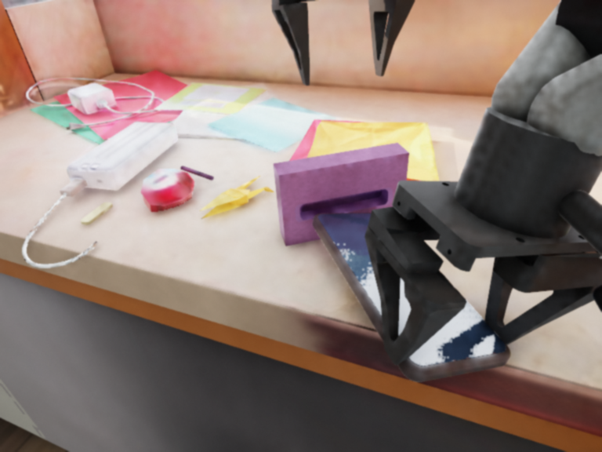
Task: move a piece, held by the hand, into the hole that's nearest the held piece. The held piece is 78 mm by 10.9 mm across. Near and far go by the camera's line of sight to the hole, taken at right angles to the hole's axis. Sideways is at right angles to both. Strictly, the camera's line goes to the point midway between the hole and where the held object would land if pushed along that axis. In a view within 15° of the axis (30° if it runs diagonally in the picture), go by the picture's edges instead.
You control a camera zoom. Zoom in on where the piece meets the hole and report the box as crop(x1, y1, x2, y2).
crop(250, 90, 570, 410)
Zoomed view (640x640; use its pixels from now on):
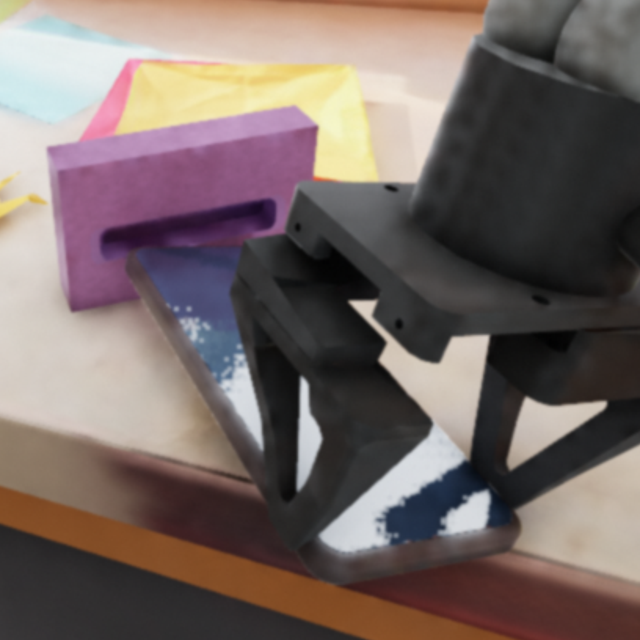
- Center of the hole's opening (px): (189, 229)
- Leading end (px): (199, 253)
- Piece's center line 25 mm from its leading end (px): (222, 284)
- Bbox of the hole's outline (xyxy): [98, 196, 277, 261]
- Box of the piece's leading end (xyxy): [127, 243, 266, 263]
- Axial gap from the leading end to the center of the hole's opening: 4.8 mm
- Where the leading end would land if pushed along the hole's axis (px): (195, 247)

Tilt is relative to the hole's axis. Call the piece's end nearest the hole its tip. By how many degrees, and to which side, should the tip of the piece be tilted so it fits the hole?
2.5° to the right

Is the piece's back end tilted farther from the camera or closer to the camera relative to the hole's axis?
Farther

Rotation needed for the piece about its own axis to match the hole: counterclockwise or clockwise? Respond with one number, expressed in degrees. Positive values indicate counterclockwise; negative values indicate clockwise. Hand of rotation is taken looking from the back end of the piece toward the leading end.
14.0

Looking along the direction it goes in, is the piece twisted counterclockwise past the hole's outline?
No.

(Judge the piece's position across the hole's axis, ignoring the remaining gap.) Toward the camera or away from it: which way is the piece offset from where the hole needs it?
Away

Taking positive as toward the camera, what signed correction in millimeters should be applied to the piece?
+10.5 mm
